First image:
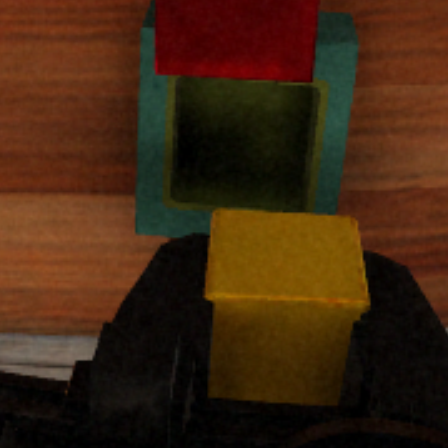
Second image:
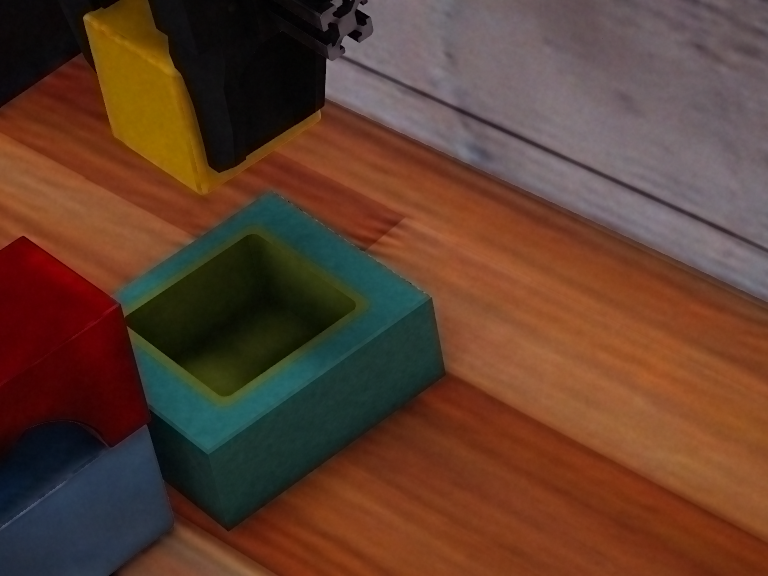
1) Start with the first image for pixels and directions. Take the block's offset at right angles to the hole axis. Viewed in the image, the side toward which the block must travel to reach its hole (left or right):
Left
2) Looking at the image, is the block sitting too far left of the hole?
No
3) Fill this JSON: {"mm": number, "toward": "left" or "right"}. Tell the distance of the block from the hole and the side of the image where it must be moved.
{"mm": 8.5, "toward": "left"}
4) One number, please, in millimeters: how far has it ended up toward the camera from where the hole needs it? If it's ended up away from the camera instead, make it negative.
-10.6 mm
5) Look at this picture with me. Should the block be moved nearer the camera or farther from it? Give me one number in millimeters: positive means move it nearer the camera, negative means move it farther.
+10.6 mm
